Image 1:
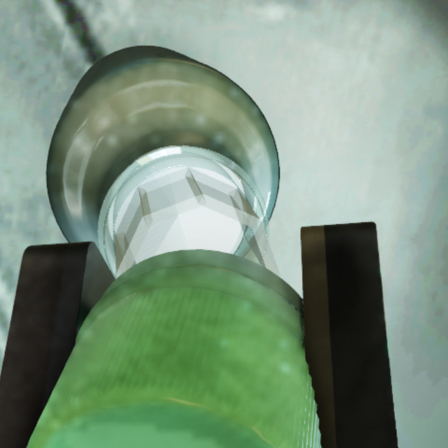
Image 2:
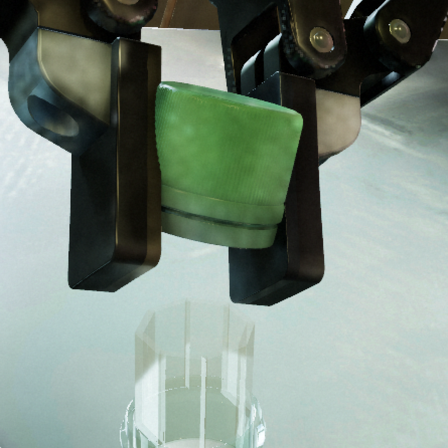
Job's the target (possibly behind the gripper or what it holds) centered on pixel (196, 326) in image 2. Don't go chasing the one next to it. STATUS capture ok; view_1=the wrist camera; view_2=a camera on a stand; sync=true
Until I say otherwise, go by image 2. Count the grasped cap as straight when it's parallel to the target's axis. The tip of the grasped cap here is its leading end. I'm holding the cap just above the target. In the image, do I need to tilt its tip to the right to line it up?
Yes
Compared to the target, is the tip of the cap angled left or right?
Left.
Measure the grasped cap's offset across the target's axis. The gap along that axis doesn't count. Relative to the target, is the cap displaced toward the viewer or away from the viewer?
Away from the viewer
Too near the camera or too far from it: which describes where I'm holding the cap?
Too far from it.
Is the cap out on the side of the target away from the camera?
Yes
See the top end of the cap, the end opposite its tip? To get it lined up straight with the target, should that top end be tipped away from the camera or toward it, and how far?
Toward the camera, 16 degrees.
